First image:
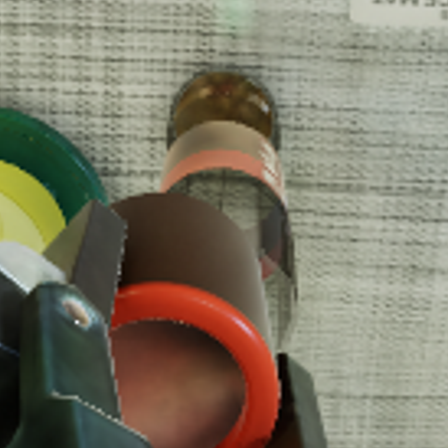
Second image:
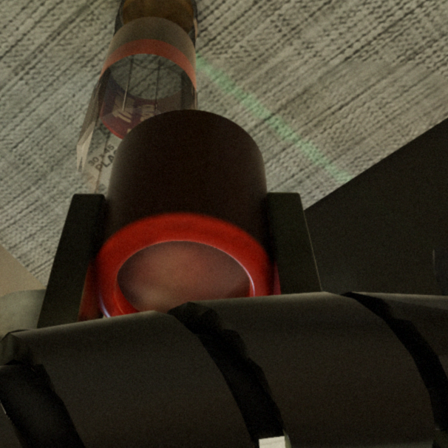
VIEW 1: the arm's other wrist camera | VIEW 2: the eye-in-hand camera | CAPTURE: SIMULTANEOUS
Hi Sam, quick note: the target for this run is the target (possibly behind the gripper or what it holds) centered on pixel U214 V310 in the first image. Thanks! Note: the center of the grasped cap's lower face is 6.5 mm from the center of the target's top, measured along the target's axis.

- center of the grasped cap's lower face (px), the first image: (161, 285)
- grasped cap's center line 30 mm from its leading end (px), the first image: (153, 374)
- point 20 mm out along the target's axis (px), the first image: (209, 369)
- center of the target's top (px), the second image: (138, 162)
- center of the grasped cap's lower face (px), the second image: (188, 174)
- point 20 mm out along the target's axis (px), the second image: (132, 208)
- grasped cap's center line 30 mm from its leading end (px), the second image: (186, 261)
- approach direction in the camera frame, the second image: [0.05, -0.44, 0.89]
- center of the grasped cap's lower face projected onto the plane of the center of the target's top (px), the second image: (187, 160)
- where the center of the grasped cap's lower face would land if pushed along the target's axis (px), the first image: (164, 269)

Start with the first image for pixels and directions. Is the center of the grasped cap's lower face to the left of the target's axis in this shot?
yes

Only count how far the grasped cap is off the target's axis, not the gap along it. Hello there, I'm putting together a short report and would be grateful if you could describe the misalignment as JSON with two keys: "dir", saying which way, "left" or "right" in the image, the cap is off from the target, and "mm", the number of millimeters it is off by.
{"dir": "left", "mm": 10.9}

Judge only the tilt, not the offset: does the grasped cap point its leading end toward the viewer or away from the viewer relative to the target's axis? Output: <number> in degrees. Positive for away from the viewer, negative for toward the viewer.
+2

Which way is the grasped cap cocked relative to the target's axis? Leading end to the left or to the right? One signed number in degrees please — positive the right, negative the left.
-3

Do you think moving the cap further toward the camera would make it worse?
Yes

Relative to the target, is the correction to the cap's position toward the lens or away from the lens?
Away from the lens
